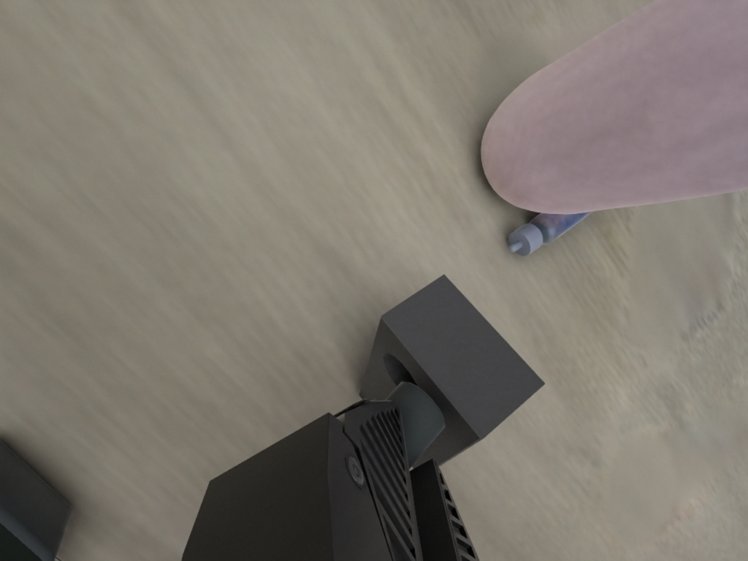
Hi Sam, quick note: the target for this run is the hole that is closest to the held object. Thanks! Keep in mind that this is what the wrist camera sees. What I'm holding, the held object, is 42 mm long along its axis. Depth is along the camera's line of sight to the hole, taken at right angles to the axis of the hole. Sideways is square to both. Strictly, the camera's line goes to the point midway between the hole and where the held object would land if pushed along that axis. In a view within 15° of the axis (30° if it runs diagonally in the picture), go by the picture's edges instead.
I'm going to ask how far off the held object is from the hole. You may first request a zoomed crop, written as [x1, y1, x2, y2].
[350, 300, 550, 500]
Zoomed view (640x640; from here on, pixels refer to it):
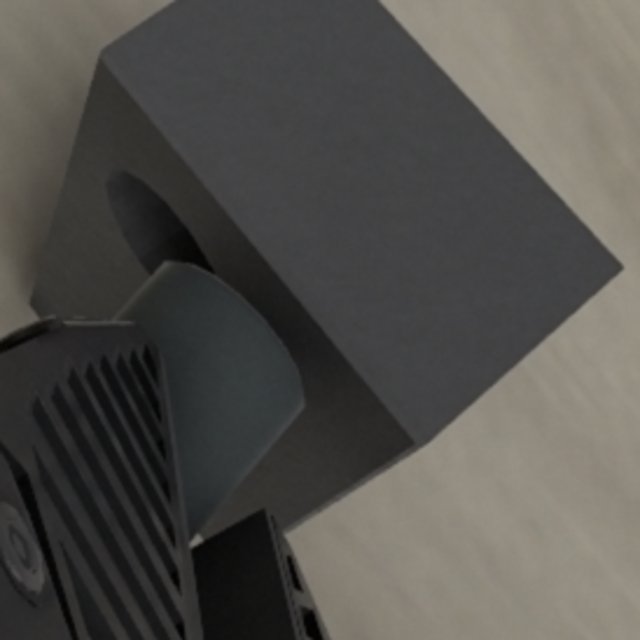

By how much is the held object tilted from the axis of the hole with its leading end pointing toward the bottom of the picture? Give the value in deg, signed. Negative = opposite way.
-6

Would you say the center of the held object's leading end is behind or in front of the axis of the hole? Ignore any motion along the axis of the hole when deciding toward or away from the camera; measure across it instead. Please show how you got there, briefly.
Leading end at (237, 330), hole at (164, 249)
Gap along the axis ≈ 3.6 mm
Pushed straight in, it lands at (265, 307)
Its miss has a component of 47.0 px toward the viewer
Scale that way ≈ 3.32 px/mm
Offset = 47.0 / 3.32 = 14.2 mm
Answer: In front
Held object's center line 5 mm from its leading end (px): (200, 367)
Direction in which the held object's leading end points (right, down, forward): [0.72, -0.58, 0.39]
